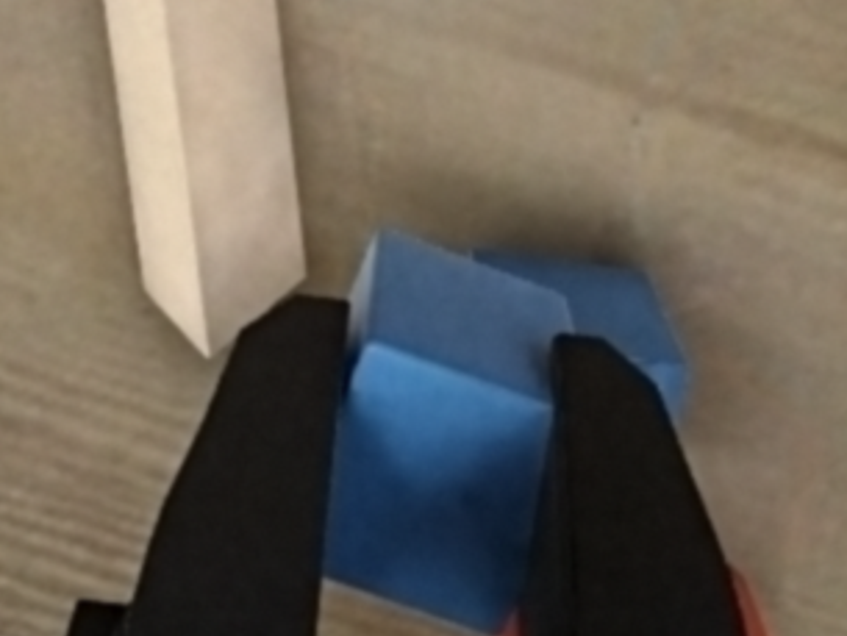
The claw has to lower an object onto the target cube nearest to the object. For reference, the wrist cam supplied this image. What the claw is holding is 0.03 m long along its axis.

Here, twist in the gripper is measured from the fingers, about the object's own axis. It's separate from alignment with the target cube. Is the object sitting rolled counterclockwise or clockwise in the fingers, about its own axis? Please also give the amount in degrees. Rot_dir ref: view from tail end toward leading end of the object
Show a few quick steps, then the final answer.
Across its leading end, its midline runs from (340, 316) to (526, 385)
Square in the fingers, that would run from (333, 339) to (532, 362)
So it's rolled about 14° clockwise
Answer: clockwise, 14 deg
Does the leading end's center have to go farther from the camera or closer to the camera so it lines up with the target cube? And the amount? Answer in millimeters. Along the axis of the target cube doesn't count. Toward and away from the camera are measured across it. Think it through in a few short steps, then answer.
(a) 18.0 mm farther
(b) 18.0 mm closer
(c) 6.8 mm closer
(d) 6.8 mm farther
Leading end at (433, 350), target cube at (567, 451)
Gap along the axis ≈ 0.8 mm
Pushed straight on, it lands at (433, 347)
Its miss has a component of 120.2 px closer to the camera
Scale that way ≈ 6.68 px/mm
Offset = 120.2 / 6.68 = 18.0 mm
Answer: a
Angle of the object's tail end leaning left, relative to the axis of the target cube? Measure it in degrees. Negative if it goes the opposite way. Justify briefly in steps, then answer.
Leading end at (433, 350)
20 mm back along its center line: (435, 440)
If it were straight, that would be at (436, 441)
The difference has a component of 1.4 px left
At about 8.54 px/mm, that's 1.4 / 8.54 = 0.2 mm
Its tail end leans asin(0.2 / 20) = 1° that way, so its leading end points right
Answer: 1
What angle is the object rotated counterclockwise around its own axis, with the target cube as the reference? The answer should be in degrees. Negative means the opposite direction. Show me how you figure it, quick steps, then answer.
Across its leading end, its midline runs from (340, 316) to (526, 385)
Matched to the target cube, that would run from (334, 336) to (532, 364)
So it's rolled about 13° clockwise
Answer: -13
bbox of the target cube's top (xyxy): [446, 337, 692, 560]
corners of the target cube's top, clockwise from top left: (481, 337), (692, 366), (651, 560), (446, 533)
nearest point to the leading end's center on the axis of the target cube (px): (568, 454)
